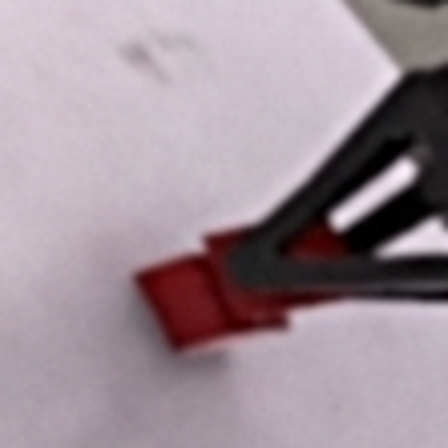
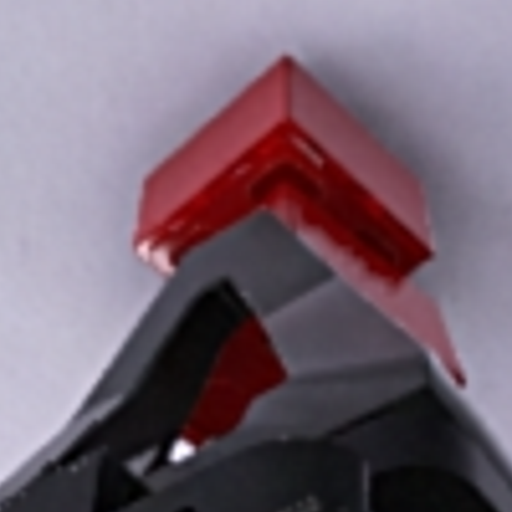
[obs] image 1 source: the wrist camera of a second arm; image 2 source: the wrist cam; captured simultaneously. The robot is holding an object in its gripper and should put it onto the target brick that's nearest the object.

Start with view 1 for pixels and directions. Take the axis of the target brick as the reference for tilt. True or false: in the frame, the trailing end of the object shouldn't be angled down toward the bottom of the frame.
True
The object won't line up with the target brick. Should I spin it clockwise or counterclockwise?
Spin it 3° clockwise.
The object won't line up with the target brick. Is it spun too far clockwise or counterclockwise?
It's spun 3° too far counterclockwise.
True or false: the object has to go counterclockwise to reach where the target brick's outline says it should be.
False.
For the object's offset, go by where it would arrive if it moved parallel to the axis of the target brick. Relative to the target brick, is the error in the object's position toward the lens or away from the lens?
Toward the lens
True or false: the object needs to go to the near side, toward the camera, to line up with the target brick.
False
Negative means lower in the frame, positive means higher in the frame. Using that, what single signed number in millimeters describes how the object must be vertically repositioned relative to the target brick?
-4.8 mm
